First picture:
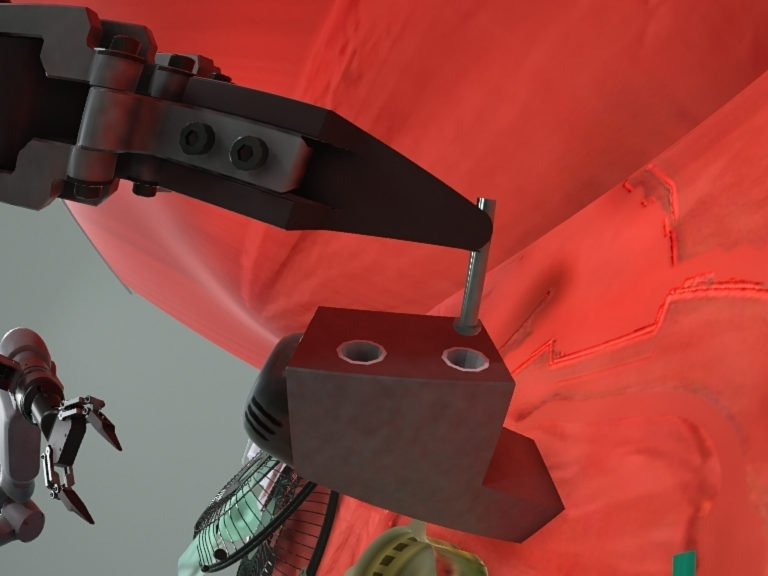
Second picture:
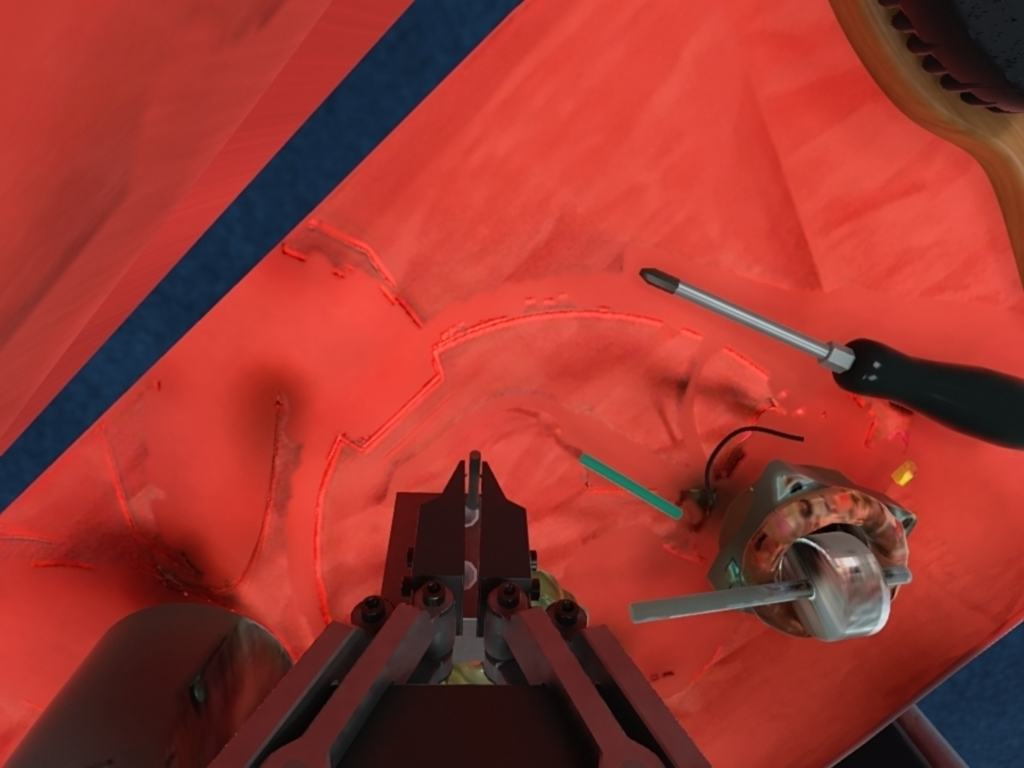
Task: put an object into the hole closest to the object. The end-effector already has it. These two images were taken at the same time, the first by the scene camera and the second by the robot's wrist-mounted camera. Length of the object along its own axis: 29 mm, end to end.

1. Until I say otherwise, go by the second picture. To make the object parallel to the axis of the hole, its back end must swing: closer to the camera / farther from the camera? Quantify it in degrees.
0°

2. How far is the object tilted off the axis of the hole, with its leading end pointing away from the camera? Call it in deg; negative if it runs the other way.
0

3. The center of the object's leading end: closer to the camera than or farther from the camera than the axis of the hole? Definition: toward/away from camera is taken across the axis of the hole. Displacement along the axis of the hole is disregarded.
Closer

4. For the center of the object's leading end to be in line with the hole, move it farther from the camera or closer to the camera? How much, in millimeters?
Farther, 2 mm
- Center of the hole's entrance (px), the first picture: (465, 358)
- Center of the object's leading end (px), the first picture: (466, 332)
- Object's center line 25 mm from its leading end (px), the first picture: (484, 217)
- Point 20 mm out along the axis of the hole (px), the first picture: (480, 277)
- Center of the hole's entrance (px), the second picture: (463, 514)
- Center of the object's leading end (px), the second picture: (472, 505)
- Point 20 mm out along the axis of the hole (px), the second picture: (463, 481)
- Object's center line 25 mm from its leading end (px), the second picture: (474, 461)
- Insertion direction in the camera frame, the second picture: [-0.06, 0.73, 0.68]
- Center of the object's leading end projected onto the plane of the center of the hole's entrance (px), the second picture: (472, 519)
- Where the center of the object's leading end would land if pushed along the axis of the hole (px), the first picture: (459, 365)
